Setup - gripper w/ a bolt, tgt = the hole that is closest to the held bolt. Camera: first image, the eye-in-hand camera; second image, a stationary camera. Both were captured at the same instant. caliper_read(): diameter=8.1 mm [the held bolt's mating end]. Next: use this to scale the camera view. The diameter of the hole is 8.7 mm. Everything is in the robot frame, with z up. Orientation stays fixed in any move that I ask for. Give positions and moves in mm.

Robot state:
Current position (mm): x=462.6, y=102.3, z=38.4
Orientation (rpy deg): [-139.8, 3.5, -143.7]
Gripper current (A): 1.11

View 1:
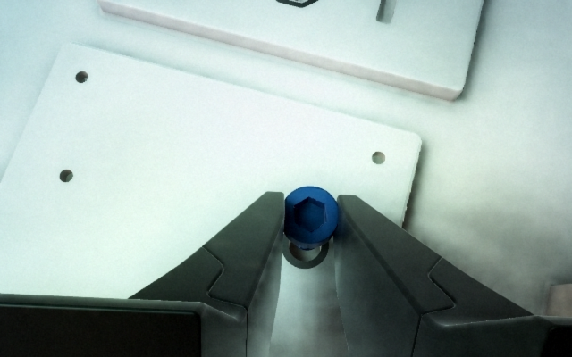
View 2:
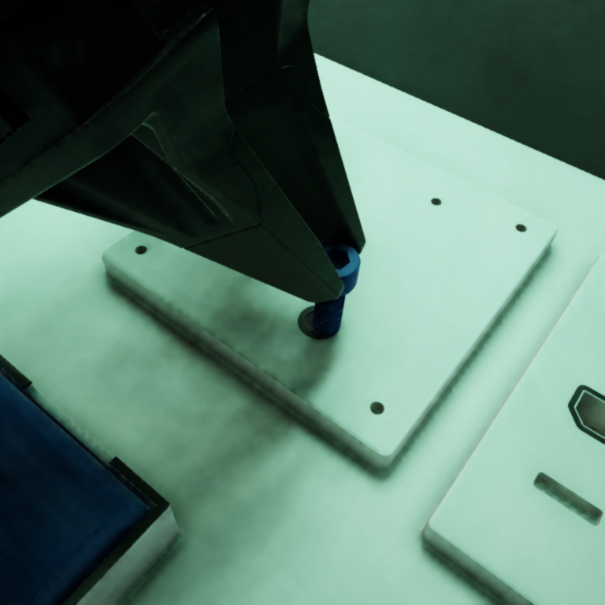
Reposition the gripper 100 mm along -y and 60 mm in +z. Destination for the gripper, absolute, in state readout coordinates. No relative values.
x=462.6, y=2.3, z=98.4
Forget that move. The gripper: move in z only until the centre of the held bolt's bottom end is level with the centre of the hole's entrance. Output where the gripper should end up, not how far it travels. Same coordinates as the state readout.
x=462.6, y=102.3, z=37.5
